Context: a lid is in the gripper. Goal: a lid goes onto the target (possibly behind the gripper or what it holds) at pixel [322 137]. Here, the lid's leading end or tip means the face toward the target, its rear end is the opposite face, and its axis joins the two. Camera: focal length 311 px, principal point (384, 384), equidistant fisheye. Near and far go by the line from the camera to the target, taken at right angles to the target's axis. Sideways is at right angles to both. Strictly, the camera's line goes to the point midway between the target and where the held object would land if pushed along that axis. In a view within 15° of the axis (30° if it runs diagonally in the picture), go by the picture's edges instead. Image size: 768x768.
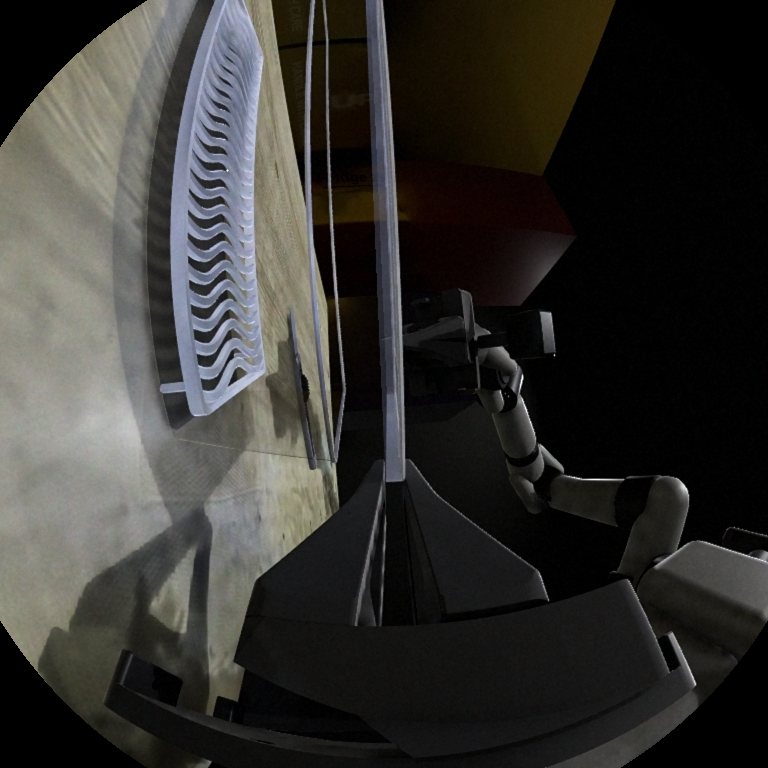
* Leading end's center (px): (374, 132)
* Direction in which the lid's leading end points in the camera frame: [-1.00, 0.04, 0.02]
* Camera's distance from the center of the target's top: 16.7 cm
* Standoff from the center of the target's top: 24.6 mm
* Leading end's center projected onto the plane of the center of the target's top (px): (321, 135)
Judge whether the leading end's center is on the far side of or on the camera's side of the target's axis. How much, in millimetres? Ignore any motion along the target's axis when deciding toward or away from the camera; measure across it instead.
Can't tell exactly from this view: somewhere between 16.0 mm to the camera's side and 13.0 mm to the far side. A closer look or another angle would help.
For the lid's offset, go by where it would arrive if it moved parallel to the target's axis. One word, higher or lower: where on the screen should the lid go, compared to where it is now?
lower
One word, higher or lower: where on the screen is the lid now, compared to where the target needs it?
higher
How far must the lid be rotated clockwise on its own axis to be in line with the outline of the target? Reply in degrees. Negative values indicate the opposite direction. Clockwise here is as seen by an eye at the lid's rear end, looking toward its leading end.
+1
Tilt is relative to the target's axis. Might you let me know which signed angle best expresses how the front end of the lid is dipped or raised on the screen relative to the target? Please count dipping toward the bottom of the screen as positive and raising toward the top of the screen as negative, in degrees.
+2°
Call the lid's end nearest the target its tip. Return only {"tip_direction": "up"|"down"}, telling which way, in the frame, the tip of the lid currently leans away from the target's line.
{"tip_direction": "down"}
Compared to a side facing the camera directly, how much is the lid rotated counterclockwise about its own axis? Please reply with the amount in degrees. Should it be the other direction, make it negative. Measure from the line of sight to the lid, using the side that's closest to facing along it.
-32
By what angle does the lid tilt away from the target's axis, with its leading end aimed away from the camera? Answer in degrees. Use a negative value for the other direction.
+5
